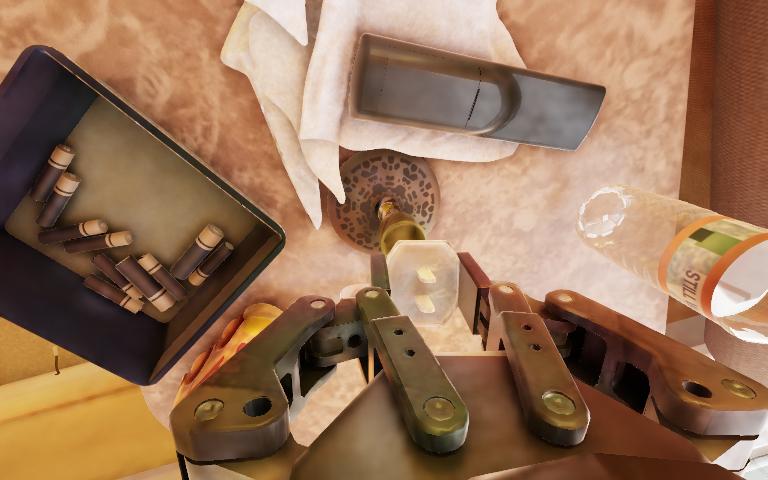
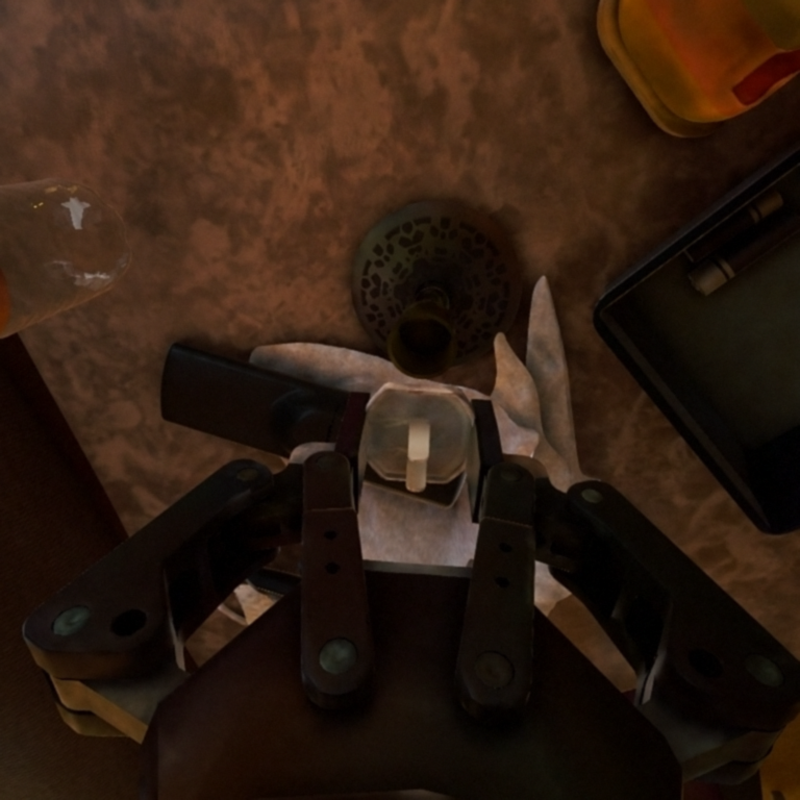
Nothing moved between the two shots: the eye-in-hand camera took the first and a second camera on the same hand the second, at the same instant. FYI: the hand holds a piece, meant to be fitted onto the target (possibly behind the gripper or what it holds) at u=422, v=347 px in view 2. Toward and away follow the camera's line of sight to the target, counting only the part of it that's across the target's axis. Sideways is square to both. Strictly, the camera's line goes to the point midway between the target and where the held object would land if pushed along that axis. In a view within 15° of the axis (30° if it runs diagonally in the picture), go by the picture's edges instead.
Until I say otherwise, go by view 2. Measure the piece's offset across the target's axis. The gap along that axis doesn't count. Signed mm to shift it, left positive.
5 mm
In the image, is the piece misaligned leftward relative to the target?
No
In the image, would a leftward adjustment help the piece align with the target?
Yes
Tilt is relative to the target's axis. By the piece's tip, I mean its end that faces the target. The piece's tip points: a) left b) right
a
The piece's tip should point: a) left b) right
b
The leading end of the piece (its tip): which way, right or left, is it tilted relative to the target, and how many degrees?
Left, 5°
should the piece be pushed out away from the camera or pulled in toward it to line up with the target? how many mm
pulled in toward the camera, 5 mm
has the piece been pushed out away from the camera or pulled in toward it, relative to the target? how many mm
pushed out away from the camera, 5 mm
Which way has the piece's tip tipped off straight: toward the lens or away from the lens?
Toward the lens, by 12°.
